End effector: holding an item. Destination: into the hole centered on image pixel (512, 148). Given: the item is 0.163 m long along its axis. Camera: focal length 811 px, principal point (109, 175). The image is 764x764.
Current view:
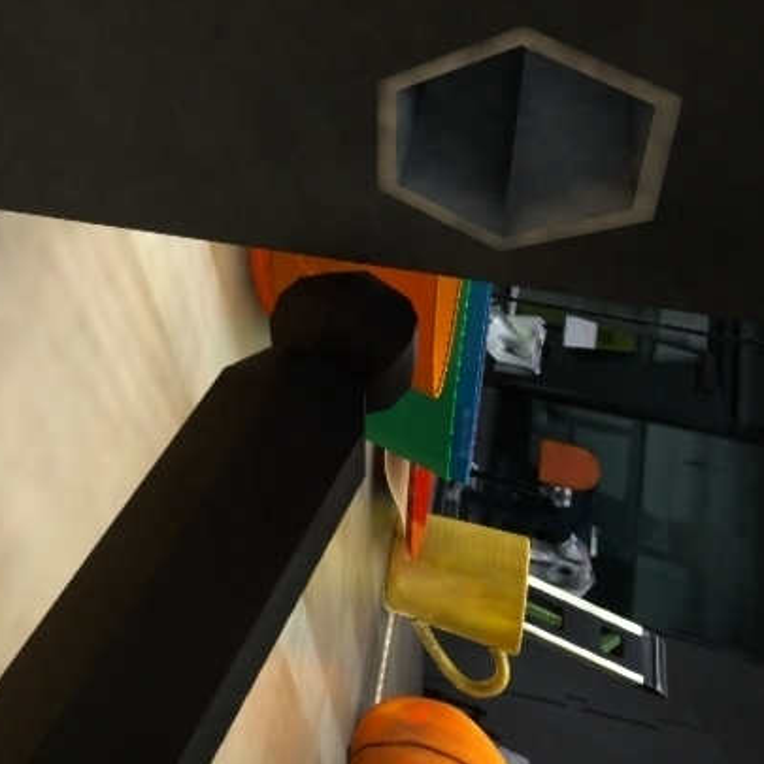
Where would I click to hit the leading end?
(368, 299)
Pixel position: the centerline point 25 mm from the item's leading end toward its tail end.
(160, 625)
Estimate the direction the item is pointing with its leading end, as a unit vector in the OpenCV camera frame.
[0.60, -0.57, 0.56]
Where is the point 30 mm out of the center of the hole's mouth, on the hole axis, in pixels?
(456, 581)
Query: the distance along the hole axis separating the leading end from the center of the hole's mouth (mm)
7.0 mm
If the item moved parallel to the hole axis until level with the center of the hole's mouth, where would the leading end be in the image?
(387, 235)
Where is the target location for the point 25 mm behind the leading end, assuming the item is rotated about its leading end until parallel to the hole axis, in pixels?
(262, 667)
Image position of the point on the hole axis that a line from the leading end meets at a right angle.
(503, 214)
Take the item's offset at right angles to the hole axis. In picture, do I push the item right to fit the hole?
Yes
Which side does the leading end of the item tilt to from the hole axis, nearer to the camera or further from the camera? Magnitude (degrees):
Nearer, 5°
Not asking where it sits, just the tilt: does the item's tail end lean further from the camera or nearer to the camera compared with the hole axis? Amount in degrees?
Further, 5°
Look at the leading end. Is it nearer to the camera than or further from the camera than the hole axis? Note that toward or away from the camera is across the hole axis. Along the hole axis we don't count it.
Further
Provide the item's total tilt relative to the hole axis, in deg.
13°
